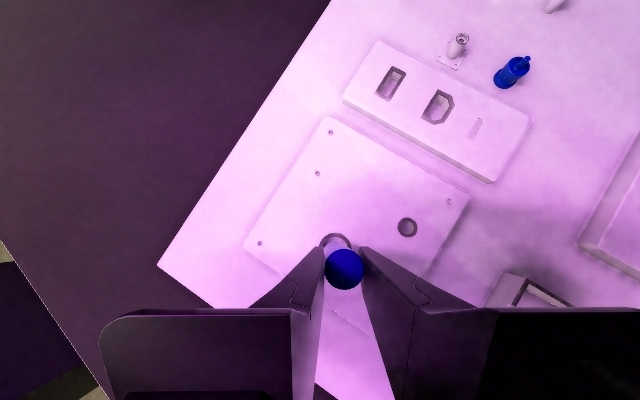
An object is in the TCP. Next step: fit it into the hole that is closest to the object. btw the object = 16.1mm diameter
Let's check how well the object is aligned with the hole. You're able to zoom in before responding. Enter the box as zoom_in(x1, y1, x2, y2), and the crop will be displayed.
zoom_in(290, 210, 390, 310)
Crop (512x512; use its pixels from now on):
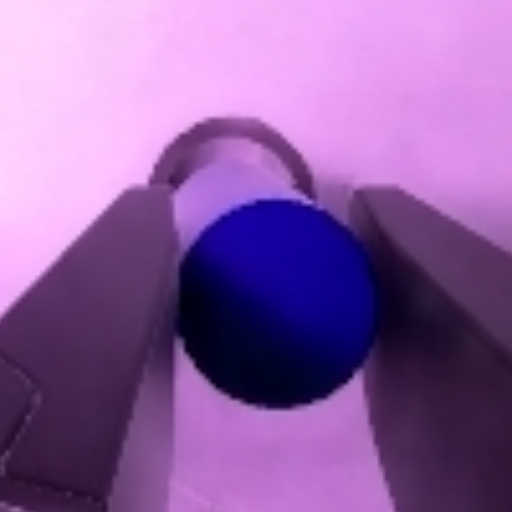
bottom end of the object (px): [233, 229]
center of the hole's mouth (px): [230, 204]
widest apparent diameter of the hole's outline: 136 px
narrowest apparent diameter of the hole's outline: 131 px
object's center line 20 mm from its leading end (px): [247, 252]
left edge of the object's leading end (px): [165, 229]
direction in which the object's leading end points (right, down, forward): [-0.01, 0.11, 0.99]
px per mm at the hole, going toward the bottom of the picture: 7.9
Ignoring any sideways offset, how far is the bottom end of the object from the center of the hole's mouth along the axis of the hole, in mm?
Unclear from nearly end-on: about 0 to 16 mm. A side view would help.
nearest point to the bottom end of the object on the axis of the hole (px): [228, 215]
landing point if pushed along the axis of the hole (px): [235, 216]
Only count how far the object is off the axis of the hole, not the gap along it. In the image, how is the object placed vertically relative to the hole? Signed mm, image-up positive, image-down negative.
-1.6 mm
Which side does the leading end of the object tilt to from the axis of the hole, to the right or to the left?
left
